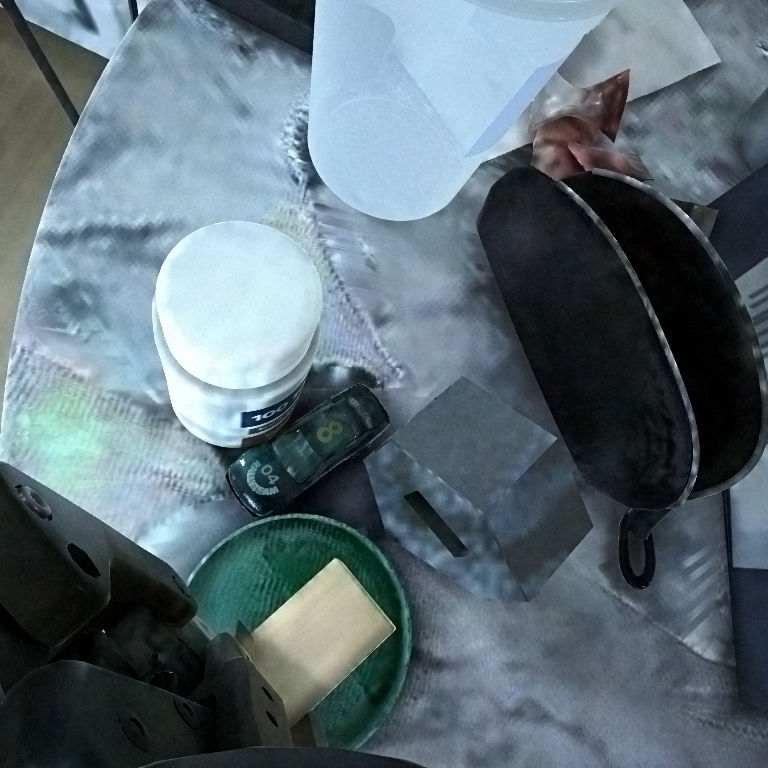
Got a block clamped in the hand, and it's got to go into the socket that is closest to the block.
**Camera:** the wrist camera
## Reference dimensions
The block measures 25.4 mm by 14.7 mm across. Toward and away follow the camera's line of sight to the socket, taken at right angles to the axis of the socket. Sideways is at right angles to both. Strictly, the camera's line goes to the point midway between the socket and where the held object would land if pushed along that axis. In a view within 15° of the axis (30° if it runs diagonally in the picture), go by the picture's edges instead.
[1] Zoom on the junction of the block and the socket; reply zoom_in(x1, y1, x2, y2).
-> zoom_in(190, 388, 570, 768)
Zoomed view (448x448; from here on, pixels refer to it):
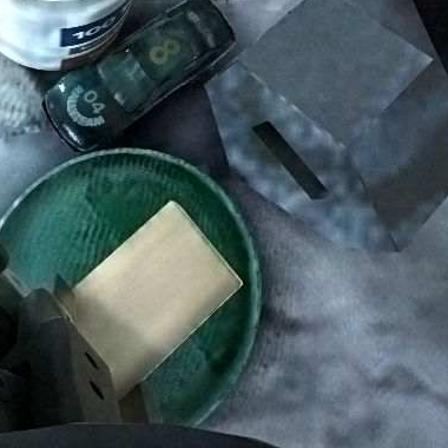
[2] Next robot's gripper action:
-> Tilt the block's back end 11° toward the viewer, pivoting on its leading end. Twist it 15° clockwise, as seen from its back end. Move the block 1.05 cm away from the viewer. Then guide it straight in.
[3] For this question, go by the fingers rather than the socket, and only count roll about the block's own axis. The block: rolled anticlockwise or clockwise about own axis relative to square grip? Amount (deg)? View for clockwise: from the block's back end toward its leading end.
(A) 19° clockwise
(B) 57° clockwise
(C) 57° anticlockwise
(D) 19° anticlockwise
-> D
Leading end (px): (208, 241)
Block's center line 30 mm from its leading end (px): (112, 330)
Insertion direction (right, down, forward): [0.72, -0.58, 0.39]
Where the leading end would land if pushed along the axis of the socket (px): (299, 152)
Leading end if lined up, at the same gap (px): (204, 246)
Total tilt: 11°
